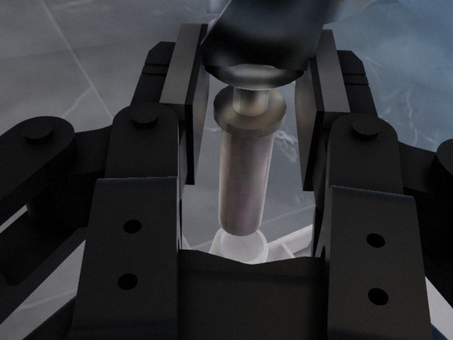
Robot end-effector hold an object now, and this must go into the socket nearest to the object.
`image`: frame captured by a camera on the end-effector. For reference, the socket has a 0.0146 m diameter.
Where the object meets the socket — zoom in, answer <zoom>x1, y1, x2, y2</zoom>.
<zoom>150, 110, 330, 290</zoom>
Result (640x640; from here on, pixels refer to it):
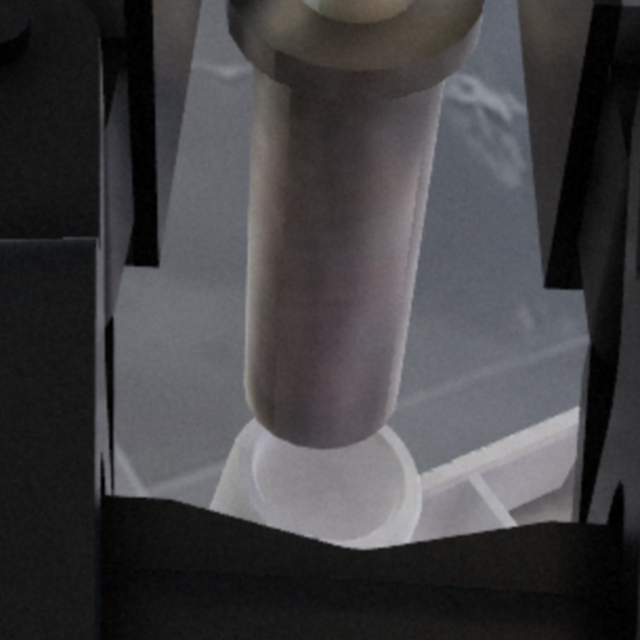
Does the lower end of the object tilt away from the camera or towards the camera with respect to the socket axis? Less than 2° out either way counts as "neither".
Away
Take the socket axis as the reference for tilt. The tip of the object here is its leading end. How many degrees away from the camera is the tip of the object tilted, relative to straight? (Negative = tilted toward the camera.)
6°
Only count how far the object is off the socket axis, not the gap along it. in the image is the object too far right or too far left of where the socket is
too far left
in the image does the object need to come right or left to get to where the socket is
right
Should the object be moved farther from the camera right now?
Yes
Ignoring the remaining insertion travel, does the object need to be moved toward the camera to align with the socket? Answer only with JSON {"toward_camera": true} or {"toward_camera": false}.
{"toward_camera": false}
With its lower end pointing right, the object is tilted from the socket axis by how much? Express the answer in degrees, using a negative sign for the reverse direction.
8
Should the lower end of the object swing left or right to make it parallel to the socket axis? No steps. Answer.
Left
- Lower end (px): (320, 399)
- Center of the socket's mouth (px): (329, 472)
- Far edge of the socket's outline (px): (350, 418)
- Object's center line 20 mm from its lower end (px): (335, 267)
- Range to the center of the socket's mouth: 19.0 cm
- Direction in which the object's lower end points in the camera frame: [-0.05, 0.65, 0.76]
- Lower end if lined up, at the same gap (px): (360, 396)
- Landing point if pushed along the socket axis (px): (290, 476)
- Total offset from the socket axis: 4 mm
